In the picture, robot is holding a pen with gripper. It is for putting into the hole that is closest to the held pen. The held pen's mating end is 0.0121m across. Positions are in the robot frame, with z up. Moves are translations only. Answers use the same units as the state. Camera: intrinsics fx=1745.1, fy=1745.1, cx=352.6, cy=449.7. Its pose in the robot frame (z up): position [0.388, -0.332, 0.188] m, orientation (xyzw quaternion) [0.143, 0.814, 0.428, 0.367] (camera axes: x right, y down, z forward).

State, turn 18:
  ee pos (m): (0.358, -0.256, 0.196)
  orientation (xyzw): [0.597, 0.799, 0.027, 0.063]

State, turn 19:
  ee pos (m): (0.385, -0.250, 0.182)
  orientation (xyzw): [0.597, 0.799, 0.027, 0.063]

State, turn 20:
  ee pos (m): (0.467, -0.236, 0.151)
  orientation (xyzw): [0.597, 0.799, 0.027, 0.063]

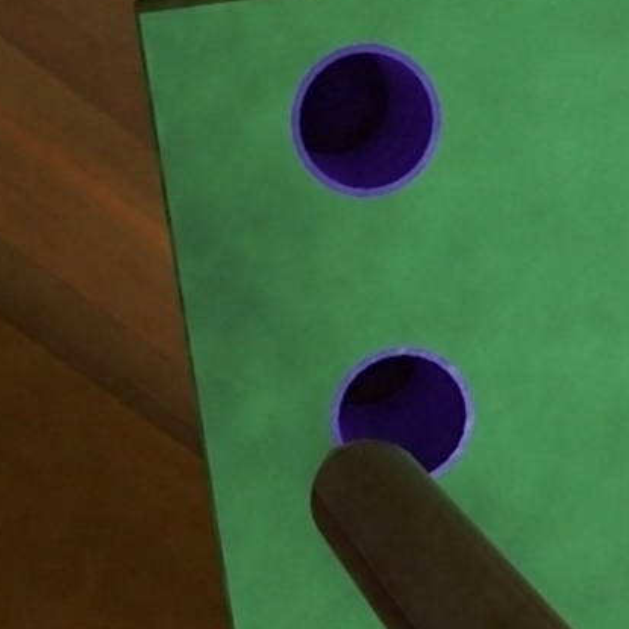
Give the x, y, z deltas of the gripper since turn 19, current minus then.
(0.082, 0.014, -0.031)
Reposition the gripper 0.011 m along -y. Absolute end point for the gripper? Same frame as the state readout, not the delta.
(0.467, -0.247, 0.151)
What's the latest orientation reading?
[0.597, 0.799, 0.027, 0.063]
